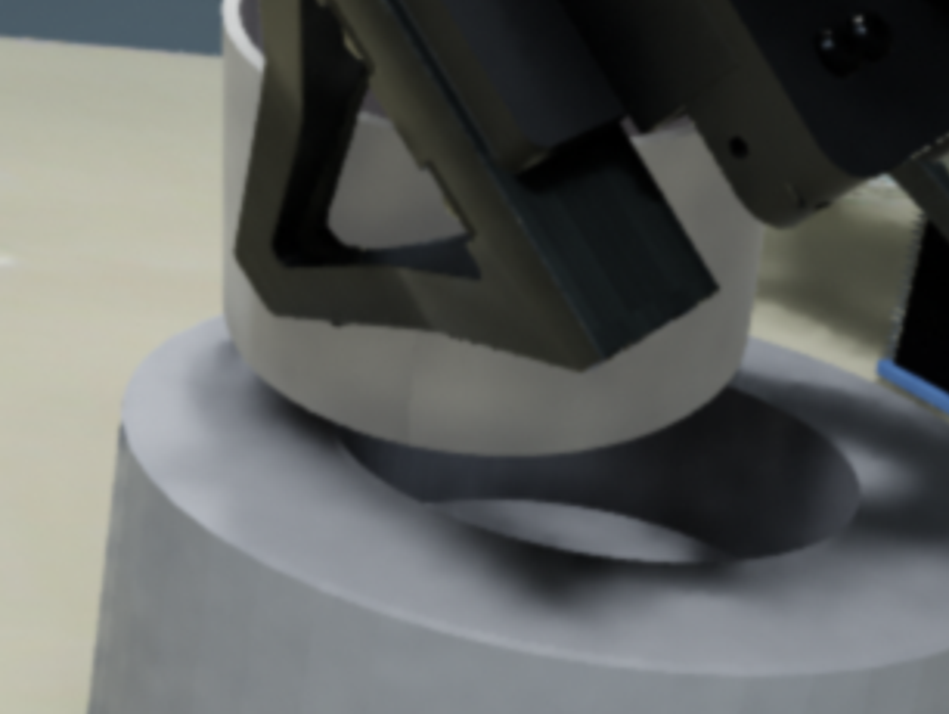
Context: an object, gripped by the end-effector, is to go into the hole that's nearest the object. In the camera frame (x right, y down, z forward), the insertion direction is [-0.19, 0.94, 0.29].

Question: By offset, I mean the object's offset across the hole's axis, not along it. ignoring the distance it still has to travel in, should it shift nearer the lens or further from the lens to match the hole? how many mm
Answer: nearer the lens, 12.0 mm

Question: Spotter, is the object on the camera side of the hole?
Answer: No

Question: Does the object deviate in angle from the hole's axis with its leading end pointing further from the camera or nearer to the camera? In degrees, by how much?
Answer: further, 14 degrees

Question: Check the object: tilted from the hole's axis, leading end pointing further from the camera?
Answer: yes

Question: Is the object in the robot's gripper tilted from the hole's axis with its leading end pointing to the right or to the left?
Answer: right

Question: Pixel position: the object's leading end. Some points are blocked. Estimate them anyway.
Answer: (490, 301)

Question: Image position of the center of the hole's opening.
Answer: (600, 441)

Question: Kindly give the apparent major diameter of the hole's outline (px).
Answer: 536 px

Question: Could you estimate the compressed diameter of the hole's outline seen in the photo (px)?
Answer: 200 px

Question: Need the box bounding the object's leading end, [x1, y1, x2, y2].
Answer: [222, 176, 748, 455]

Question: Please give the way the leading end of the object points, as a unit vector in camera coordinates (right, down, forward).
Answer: [-0.13, 0.85, 0.51]

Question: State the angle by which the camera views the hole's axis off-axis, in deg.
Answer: 68 degrees

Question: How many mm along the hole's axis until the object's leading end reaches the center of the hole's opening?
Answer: 15.1 mm

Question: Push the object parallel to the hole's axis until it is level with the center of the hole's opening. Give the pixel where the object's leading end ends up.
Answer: (475, 392)
